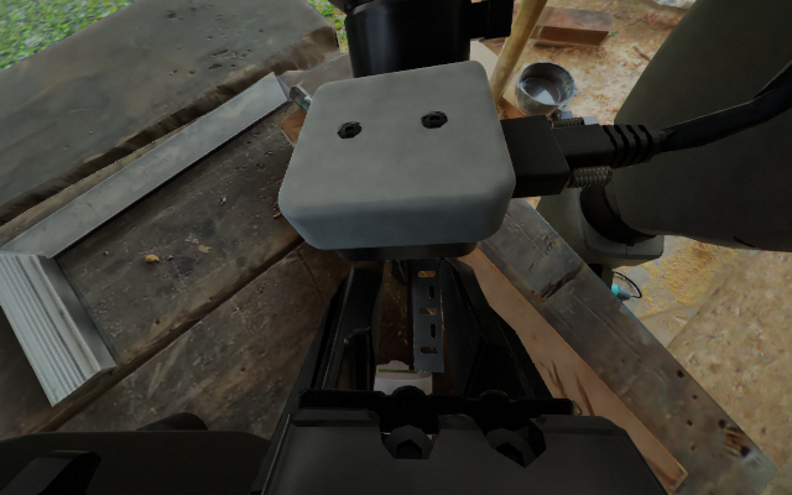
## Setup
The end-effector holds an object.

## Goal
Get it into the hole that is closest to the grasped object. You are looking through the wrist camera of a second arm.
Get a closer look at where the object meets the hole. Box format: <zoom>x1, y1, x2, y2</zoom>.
<zoom>350, 260, 510, 420</zoom>
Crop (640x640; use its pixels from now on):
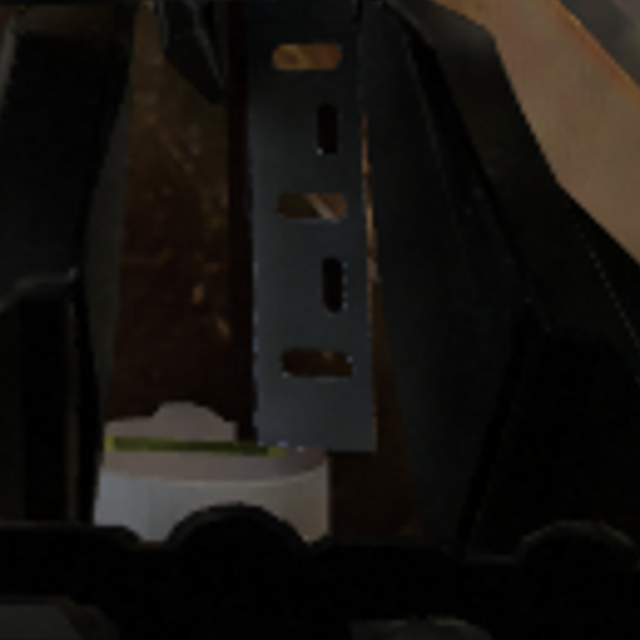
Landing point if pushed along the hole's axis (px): (304, 461)
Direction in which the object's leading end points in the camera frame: [0.01, 0.99, -0.16]

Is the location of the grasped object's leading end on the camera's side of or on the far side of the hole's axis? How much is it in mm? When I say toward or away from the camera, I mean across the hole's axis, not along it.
Hard to tell from this view: somewhere between 18.0 mm to the camera's side and 3.0 mm to the camera's side. A closer look or another angle would help.
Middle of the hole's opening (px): (193, 446)
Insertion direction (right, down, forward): [-0.05, 0.97, -0.23]
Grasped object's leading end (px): (304, 443)
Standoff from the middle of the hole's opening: 2.7 mm
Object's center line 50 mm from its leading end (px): (295, 133)

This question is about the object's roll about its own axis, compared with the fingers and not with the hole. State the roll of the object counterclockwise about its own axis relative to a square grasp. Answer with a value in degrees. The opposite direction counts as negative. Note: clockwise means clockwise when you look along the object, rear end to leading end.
-5

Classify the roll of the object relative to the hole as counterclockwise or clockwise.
Clockwise

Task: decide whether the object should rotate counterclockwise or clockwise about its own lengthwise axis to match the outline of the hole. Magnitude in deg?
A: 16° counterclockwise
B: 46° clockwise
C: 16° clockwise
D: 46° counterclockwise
A

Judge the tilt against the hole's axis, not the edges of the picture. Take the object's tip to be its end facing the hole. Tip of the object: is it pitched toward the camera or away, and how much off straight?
Away, 5°

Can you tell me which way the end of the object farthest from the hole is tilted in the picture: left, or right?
Left

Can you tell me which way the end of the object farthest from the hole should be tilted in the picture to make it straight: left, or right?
Right
